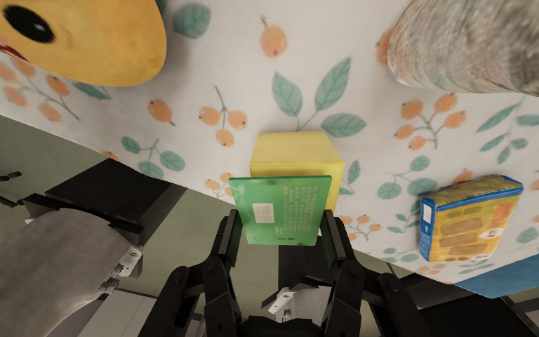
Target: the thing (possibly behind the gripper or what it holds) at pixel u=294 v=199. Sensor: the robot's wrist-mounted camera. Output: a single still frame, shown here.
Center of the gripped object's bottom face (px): [279, 216]
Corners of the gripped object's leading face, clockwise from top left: [227, 176], [331, 174], [314, 242], [248, 241]
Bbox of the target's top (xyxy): [248, 163, 346, 226]
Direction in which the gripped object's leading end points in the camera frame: [0.05, -0.64, 0.76]
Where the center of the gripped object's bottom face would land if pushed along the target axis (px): [279, 209]
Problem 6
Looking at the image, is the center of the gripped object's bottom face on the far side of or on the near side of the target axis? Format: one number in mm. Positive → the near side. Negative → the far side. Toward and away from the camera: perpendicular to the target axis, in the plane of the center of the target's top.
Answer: -11.2
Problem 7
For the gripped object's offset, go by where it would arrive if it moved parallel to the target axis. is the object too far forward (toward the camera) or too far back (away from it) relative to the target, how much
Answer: too far back, 11.2 mm
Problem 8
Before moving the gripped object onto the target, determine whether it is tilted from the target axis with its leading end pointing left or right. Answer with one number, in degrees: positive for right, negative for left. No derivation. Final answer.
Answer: 0
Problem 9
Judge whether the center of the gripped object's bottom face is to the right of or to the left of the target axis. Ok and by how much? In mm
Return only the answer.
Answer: 13.3 mm left
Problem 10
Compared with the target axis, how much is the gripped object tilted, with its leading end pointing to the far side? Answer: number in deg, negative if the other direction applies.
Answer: -7
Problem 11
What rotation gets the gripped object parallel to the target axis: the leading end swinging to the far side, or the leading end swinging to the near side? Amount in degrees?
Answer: 7 degrees to the far side
